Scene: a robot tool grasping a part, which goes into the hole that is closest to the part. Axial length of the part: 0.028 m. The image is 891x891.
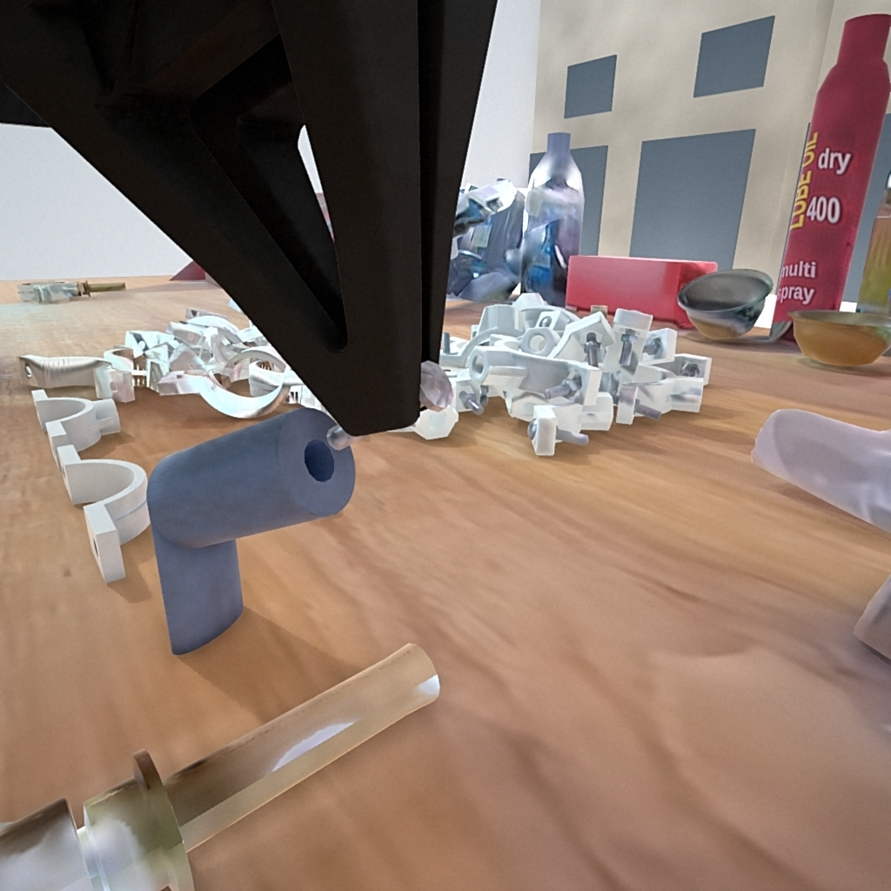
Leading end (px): [336, 438]
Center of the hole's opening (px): [319, 460]
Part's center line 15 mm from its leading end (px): [389, 410]
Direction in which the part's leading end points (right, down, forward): [-0.73, 0.33, 0.60]

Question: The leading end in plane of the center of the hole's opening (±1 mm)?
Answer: No
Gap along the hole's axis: 8.5 mm
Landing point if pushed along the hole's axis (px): [303, 449]
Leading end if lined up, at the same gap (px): [352, 451]

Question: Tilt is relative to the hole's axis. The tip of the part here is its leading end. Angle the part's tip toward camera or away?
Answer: toward

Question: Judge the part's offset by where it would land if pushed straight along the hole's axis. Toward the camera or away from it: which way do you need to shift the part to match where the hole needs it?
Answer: Away

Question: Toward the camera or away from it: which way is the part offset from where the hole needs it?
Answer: Toward

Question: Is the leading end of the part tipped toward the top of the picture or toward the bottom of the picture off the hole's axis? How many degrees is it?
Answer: Down, 7°

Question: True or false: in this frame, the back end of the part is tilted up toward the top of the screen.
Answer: True
